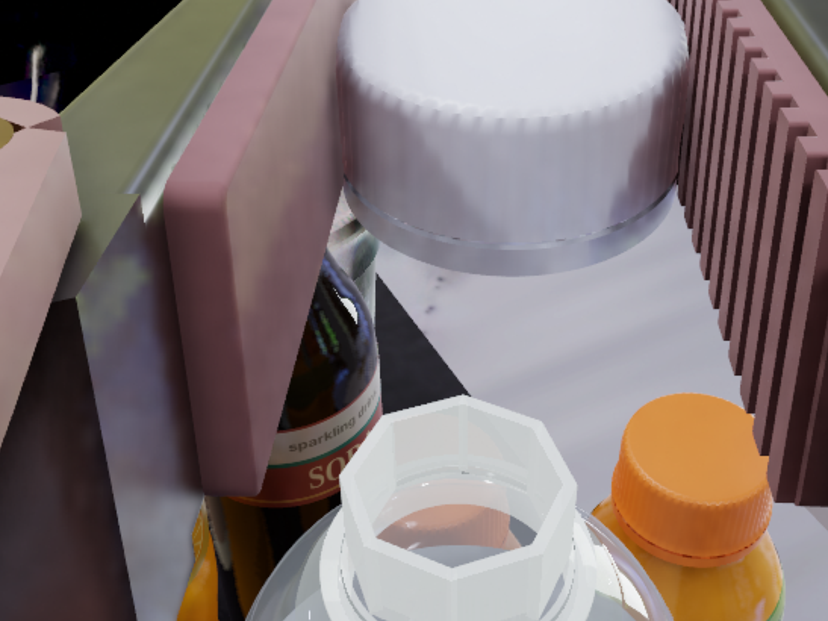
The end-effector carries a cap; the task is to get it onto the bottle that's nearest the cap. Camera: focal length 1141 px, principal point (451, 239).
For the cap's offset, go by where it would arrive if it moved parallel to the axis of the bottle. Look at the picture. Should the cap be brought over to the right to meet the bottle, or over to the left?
left
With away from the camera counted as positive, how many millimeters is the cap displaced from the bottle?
6.3 mm
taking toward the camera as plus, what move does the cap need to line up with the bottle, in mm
+6.3 mm
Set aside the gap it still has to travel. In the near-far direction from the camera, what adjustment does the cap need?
Move it nearer the camera.
